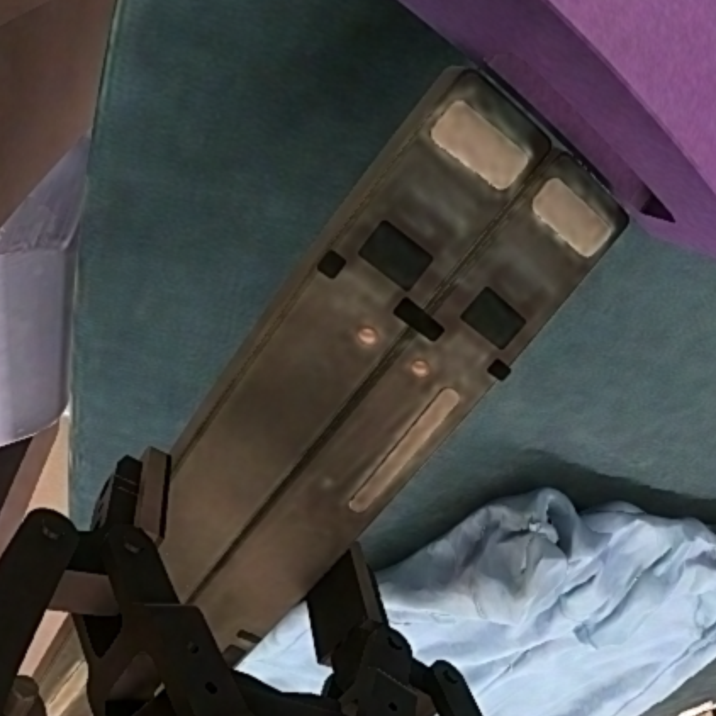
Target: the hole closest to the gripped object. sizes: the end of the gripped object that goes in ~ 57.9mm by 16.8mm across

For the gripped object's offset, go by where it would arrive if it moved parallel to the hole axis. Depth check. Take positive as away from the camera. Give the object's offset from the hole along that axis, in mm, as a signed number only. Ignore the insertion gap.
+6.3
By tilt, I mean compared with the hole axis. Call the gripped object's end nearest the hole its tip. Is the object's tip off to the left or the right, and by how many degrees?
The right, 3°
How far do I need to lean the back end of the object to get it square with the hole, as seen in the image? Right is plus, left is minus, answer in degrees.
3°
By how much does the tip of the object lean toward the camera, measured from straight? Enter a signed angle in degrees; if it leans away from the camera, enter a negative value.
8°
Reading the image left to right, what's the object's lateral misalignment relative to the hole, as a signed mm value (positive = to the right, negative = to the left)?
-7.3 mm
